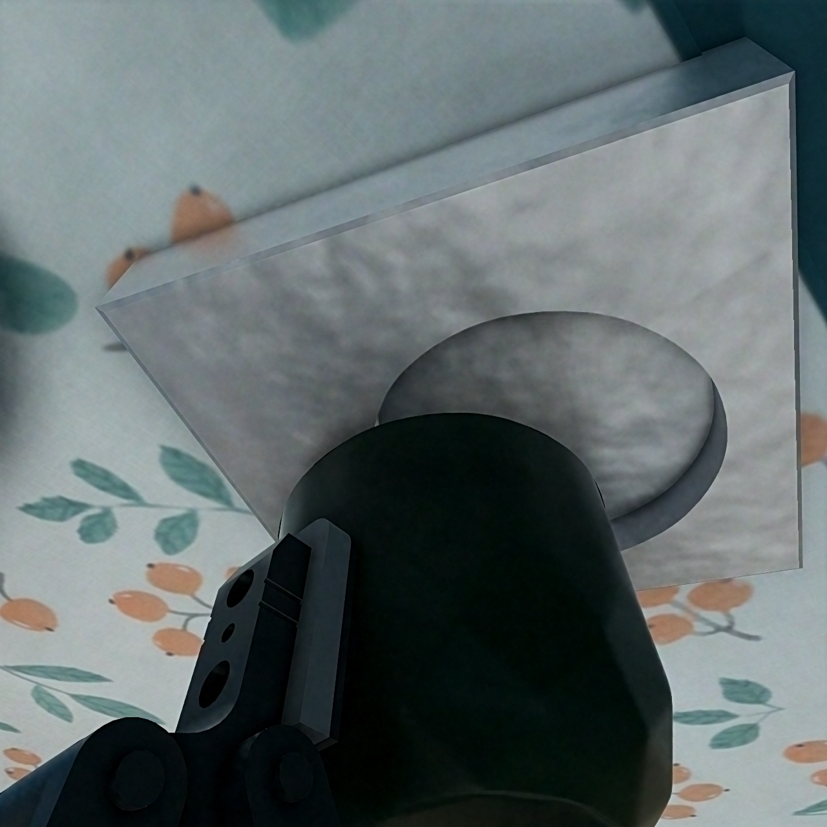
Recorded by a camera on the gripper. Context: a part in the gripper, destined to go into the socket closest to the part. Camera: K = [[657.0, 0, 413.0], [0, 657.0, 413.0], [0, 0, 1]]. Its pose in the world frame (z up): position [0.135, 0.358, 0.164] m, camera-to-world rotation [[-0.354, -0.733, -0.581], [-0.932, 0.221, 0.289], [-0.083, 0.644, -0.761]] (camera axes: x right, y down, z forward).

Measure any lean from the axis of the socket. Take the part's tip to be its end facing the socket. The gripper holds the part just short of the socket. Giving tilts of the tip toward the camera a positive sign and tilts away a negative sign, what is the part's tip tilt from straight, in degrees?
-7°
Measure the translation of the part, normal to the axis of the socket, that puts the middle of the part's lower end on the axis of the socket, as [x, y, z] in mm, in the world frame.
[9.6, -27.4, 0.0]
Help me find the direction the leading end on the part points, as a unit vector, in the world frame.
[-0.07, 0.17, -0.98]
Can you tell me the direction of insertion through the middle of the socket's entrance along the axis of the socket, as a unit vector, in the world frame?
[0.00, 0.00, -1.00]
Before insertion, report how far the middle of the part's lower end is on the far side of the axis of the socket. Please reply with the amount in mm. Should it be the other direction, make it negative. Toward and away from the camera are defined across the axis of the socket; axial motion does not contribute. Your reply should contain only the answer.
+16.8
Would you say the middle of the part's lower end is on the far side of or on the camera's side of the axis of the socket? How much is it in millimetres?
16.8 mm to the far side
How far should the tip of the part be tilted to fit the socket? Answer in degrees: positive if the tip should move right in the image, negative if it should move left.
+8°
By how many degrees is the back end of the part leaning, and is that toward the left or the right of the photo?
8°, toward the right.
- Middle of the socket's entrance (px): (543, 459)
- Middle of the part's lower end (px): (443, 550)
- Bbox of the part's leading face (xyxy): [277, 412, 607, 655]
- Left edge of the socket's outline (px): (373, 460)
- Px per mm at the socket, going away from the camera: 3.1
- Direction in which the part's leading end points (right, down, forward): [-0.05, -0.54, 0.84]
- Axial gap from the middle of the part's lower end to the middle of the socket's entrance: 13.7 mm
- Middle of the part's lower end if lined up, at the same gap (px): (547, 503)
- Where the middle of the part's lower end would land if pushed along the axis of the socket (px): (445, 507)
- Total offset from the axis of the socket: 29.0 mm
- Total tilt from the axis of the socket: 11°
